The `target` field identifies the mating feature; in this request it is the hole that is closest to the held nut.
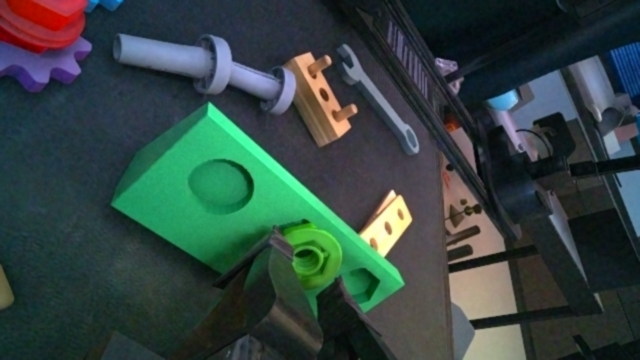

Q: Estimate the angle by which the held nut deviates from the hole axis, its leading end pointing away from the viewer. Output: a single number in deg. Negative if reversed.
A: 8
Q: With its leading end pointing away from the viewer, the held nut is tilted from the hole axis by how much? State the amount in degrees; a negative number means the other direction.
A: 8
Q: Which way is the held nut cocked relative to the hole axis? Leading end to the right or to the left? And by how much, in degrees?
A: 0°
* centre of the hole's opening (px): [294, 244]
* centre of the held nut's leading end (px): [302, 246]
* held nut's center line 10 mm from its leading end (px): [304, 258]
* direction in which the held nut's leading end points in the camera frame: [-0.17, -0.40, 0.90]
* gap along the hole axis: 2 mm
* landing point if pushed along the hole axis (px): [301, 243]
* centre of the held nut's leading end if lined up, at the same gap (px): [295, 247]
